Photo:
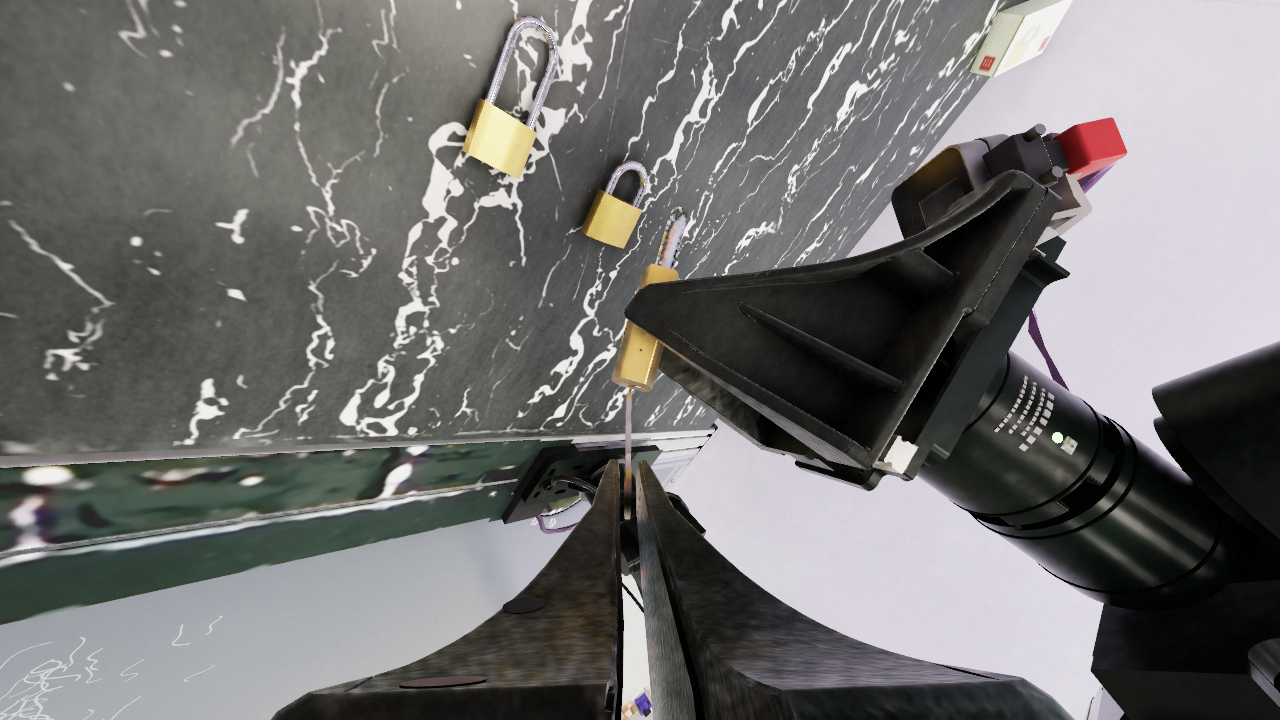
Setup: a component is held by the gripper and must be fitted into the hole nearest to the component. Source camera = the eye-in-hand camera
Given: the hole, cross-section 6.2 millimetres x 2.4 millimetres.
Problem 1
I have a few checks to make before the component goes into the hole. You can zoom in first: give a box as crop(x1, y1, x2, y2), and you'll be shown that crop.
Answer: crop(560, 360, 680, 480)
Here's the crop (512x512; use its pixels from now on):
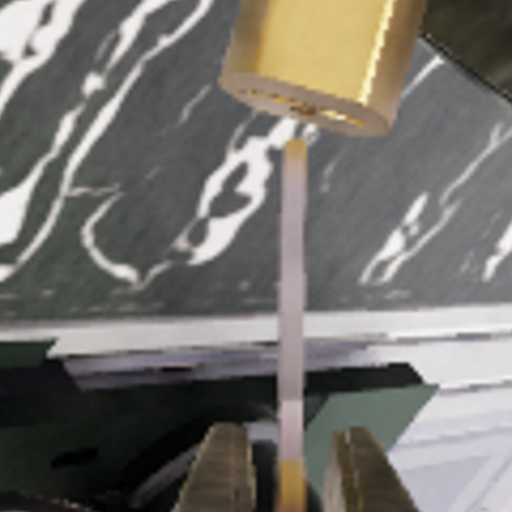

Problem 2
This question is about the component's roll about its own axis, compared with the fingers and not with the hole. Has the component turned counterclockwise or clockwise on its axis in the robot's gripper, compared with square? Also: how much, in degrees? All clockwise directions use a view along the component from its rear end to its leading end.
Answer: Hard to tell from this view: somewhere between 1° clockwise and 30° counterclockwise. I'd look again from closer, or from another side.

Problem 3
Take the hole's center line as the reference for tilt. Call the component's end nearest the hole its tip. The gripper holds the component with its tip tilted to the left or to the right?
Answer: The tip is tilted to the left.

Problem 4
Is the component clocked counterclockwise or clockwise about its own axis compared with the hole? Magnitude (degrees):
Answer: Can't tell exactly from this view: probably between 7° clockwise and 24° counterclockwise. A closer look or another angle would help.

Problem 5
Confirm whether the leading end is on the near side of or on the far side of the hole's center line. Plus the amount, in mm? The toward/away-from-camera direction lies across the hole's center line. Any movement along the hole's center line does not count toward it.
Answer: Can't tell exactly from this view: probably between 22.0 mm to the near side and 8.0 mm to the far side. I'd look again from closer, or from another side.
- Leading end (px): (294, 139)
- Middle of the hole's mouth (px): (303, 111)
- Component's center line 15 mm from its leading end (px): (291, 325)
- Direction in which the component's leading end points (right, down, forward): [0.01, -0.99, 0.17]
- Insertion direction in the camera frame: [0.27, -0.96, 0.12]
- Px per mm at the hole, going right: 11.4
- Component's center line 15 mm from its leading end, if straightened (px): (244, 318)
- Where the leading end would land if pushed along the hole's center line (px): (304, 105)
